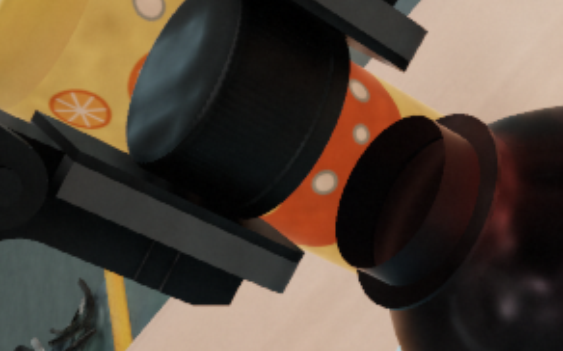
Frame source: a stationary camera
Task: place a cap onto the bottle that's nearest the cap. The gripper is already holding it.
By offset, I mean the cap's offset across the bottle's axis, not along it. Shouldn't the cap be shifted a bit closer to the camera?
Yes
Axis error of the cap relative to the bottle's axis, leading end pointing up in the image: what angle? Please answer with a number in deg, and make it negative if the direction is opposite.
-1
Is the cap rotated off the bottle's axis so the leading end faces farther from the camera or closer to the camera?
Closer
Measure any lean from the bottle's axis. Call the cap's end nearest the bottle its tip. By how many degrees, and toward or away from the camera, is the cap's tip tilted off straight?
2 degrees, toward the camera.
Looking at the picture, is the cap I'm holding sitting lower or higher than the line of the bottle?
higher
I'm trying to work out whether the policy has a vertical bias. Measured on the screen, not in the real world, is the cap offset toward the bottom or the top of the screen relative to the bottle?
Top
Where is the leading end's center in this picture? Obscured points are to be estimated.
(284, 122)
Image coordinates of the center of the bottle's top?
(422, 209)
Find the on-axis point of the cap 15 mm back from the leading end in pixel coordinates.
(196, 74)
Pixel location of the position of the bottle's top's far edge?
(373, 183)
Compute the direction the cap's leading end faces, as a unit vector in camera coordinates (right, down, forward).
[0.72, 0.36, 0.60]
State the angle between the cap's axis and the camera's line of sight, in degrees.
65 degrees
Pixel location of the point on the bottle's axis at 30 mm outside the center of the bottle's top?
(261, 125)
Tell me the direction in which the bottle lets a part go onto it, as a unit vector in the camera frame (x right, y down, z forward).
[0.71, 0.34, 0.62]
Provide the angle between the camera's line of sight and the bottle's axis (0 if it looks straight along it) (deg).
57 degrees
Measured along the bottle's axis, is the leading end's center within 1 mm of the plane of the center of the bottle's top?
No
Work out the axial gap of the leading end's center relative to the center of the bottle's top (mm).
23.8 mm
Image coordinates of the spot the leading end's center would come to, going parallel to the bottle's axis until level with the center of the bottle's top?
(408, 187)
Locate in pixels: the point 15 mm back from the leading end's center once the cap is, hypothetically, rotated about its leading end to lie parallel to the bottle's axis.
(197, 76)
